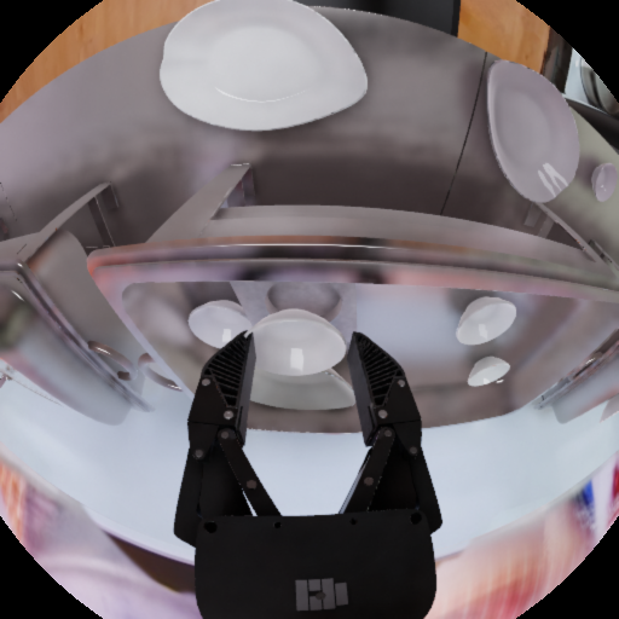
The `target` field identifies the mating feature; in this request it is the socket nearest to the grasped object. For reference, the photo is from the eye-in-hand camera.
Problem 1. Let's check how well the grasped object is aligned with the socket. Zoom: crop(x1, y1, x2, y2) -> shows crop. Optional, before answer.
crop(220, 220, 380, 380)
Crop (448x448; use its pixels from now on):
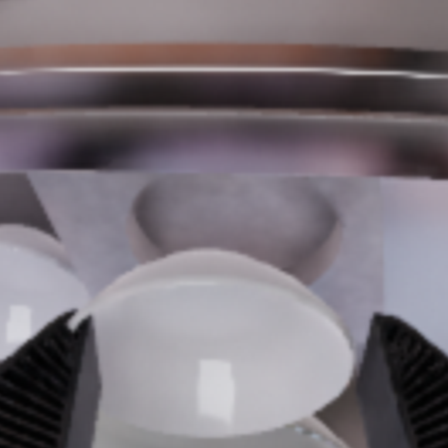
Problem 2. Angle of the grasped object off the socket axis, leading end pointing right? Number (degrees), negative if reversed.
-3
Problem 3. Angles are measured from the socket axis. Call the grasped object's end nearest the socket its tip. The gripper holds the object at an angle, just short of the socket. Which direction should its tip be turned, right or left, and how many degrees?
Right, 3 degrees
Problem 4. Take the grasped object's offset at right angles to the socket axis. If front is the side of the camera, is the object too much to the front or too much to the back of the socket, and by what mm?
Too much to the back, 5.8 mm.
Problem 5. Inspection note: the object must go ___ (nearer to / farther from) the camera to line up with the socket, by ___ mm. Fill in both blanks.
Nearer to, 5.8 mm
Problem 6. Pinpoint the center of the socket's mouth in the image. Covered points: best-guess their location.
(233, 238)
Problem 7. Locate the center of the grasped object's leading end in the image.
(208, 293)
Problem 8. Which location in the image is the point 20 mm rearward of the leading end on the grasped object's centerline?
(207, 359)
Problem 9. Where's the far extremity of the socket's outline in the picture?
(227, 303)
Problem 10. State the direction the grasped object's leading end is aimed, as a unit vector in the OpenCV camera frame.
[-0.03, -0.76, 0.65]
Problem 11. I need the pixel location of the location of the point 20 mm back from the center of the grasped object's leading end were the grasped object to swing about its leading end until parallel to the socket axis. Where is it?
(202, 359)
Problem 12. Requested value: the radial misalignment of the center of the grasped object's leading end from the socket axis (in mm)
8.0 mm
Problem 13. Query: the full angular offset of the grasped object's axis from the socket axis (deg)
3 degrees
